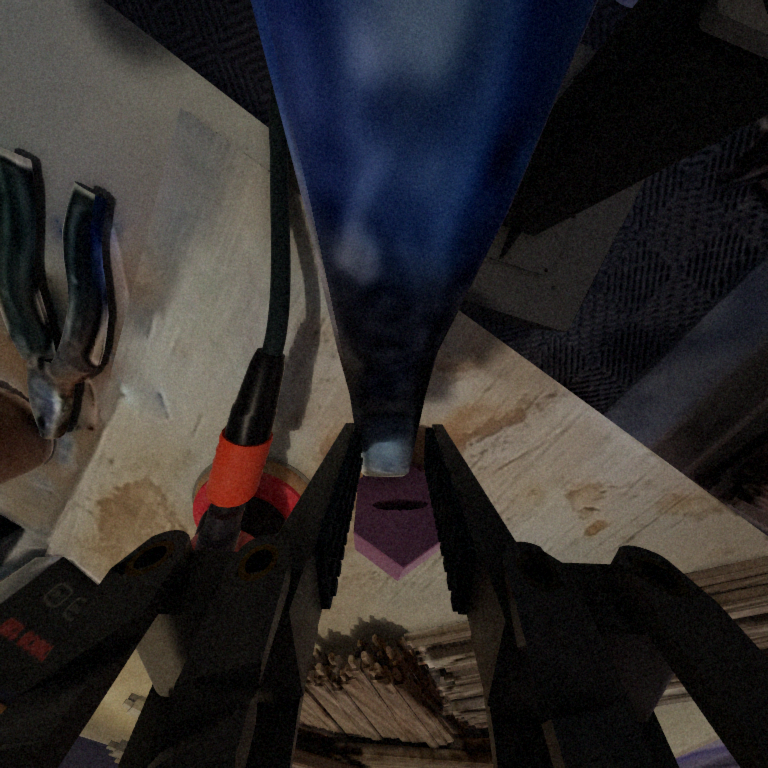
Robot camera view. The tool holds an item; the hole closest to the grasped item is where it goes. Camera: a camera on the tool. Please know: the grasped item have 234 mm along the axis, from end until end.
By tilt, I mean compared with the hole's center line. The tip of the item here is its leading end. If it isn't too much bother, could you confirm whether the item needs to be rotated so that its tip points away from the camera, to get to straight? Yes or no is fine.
No

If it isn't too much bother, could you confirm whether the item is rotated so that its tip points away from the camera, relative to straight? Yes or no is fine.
Yes

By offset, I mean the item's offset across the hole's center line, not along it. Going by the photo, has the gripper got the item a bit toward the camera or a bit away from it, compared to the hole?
A bit away from the camera, 10.4 mm.

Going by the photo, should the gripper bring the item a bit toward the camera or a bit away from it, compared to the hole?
A bit toward the camera, 10.4 mm.

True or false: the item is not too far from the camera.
False

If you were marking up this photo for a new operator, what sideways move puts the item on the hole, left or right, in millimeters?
Right, 11.9 mm
